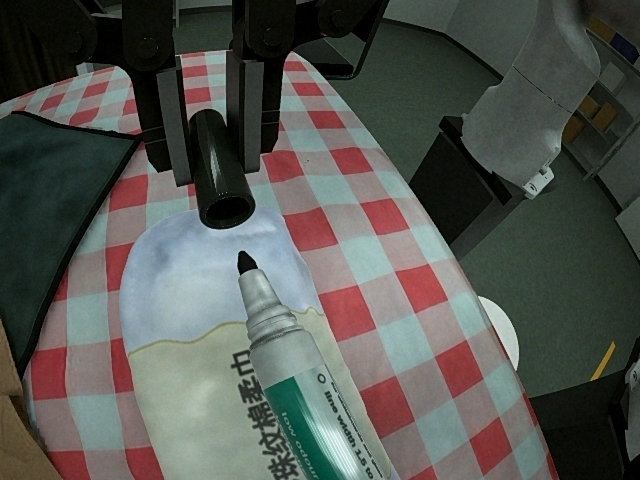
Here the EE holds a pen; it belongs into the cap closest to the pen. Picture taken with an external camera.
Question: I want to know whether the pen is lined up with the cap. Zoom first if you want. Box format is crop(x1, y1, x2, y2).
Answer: crop(150, 140, 330, 320)
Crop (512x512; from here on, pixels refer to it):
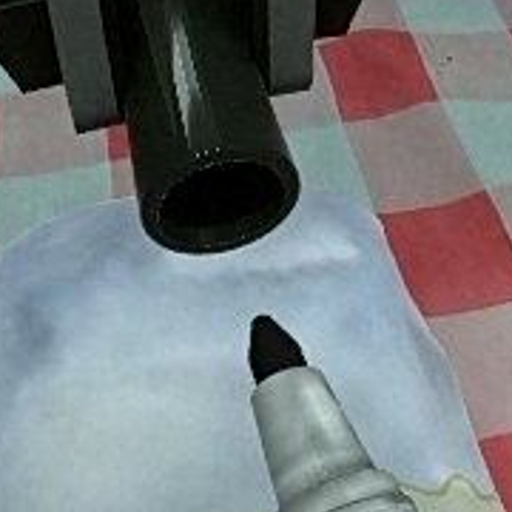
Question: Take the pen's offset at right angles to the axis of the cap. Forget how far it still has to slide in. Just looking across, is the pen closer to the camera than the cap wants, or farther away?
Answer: farther away
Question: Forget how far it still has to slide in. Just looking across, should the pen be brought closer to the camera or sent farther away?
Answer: closer
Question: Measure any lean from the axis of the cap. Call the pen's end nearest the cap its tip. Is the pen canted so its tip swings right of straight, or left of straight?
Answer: Left
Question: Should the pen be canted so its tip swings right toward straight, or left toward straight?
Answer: Right
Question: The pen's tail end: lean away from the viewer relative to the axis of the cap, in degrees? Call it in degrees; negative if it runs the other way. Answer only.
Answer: -1
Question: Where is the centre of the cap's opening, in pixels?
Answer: (222, 206)
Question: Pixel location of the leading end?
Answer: (260, 318)
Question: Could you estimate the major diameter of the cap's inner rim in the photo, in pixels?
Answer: 128
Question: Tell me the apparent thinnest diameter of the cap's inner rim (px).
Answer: 78
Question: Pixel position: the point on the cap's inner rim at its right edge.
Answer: (284, 187)
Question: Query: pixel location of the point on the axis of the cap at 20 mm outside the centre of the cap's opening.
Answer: (276, 384)
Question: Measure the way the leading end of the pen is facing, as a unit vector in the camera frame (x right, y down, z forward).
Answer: [-0.43, -0.79, 0.43]
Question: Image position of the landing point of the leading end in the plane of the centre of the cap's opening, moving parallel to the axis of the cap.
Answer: (231, 223)
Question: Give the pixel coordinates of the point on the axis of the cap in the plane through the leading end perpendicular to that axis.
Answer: (250, 303)
